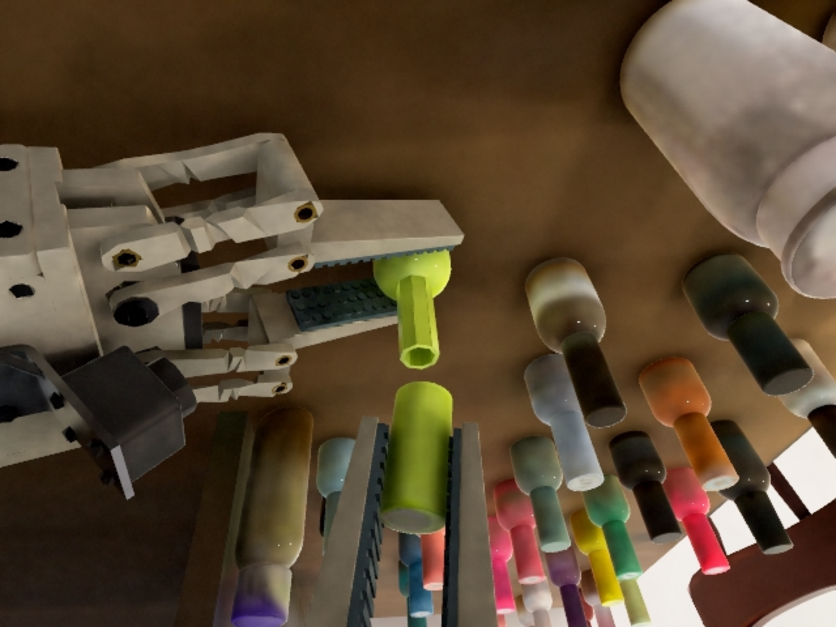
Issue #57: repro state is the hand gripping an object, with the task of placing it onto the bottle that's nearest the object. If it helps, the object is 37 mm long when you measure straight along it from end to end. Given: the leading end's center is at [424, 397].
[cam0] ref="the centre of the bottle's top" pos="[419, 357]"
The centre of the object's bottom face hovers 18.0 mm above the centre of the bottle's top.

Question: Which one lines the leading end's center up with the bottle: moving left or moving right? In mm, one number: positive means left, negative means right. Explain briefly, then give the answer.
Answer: Leading end at [424, 397], bottle at [419, 357]
Gap along the axis ≈ 18.0 mm
Pushed straight on, it lands at [419, 350]
Its miss has a component of 0.8 px right
Scale that way ≈ 3.13 px/mm
Offset = 0.8 / 3.13 = 0.3 mm
So: +0.3

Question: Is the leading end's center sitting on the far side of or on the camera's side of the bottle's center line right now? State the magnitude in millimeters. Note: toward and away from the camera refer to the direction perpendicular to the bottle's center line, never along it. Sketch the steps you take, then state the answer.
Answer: Leading end at [424, 397], bottle at [419, 357]
Gap along the axis ≈ 18.0 mm
Pushed straight on, it lands at [419, 350]
Its miss has a component of 6.8 px towards the camera
Scale that way ≈ 1.99 px/mm
Offset = 6.8 / 1.99 = 3.4 mm
So: 3.4 mm to the camera's side
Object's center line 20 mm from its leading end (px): [418, 459]
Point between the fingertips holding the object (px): [419, 450]
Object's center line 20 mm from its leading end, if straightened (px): [429, 459]
